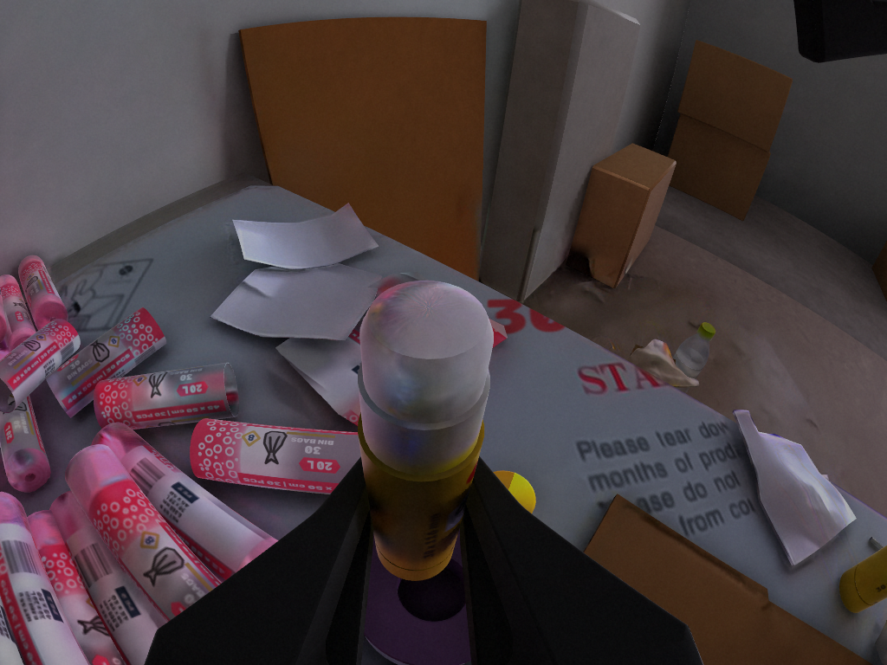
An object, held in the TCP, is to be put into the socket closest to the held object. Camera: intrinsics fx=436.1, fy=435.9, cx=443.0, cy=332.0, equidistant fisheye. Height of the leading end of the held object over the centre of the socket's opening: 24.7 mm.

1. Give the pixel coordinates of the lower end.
(414, 545)

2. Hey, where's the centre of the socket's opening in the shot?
(433, 587)

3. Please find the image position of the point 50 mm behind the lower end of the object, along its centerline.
(418, 470)

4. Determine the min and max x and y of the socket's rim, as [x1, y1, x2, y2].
[397, 554, 469, 621]

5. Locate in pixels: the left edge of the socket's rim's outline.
(397, 580)

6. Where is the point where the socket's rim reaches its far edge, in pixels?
(438, 554)

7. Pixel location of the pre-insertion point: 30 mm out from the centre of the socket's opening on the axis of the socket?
(439, 564)

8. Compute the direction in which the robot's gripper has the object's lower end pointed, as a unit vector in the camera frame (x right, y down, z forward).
[-0.07, 0.74, 0.67]

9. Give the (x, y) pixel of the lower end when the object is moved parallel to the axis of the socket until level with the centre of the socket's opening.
(413, 566)

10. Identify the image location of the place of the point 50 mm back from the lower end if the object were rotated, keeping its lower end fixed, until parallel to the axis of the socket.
(421, 473)

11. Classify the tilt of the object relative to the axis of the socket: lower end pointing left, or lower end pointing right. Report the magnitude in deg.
right, 1°

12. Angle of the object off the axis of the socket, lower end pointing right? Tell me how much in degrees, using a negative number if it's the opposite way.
1

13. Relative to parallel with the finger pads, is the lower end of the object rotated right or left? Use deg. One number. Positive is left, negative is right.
0

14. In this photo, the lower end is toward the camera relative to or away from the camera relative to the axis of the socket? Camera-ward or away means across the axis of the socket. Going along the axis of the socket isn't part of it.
away

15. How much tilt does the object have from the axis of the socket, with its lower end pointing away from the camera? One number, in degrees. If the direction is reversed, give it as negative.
-1

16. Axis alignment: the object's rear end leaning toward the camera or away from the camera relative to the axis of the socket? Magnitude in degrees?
away, 1°
